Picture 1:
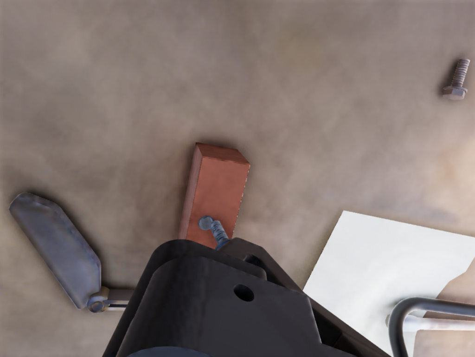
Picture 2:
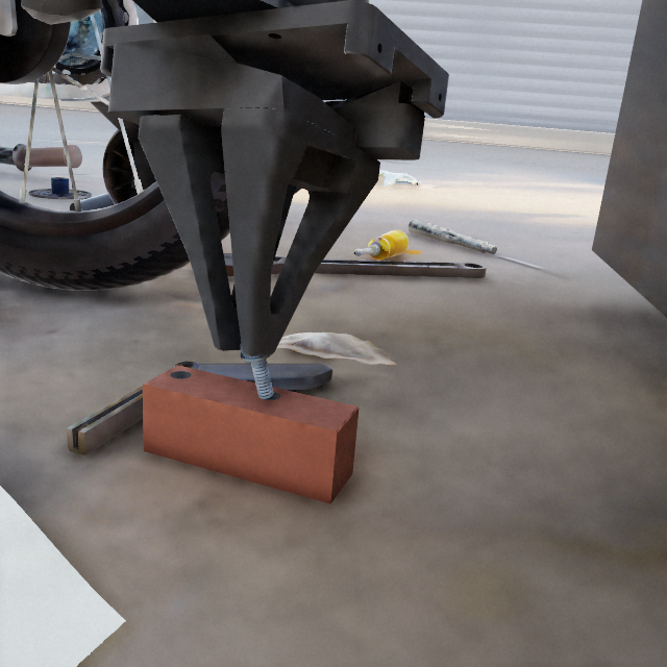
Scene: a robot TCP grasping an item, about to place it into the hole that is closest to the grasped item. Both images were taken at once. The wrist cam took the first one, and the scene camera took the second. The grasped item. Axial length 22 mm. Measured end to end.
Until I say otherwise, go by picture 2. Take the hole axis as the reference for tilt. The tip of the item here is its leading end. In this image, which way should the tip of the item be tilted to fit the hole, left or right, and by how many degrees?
Left, 13 degrees
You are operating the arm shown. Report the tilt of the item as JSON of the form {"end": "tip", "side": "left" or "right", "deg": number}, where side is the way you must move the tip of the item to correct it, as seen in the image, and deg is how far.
{"end": "tip", "side": "left", "deg": 13}
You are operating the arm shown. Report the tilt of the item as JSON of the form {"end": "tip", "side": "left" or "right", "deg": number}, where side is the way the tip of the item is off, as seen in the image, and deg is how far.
{"end": "tip", "side": "right", "deg": 13}
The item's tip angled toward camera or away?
away
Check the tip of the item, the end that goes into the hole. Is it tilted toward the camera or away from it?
Away from it
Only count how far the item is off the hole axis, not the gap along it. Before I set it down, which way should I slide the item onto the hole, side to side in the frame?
Right
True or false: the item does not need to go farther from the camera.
False
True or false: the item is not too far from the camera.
True
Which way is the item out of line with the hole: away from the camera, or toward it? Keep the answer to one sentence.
It is out of line toward the camera.
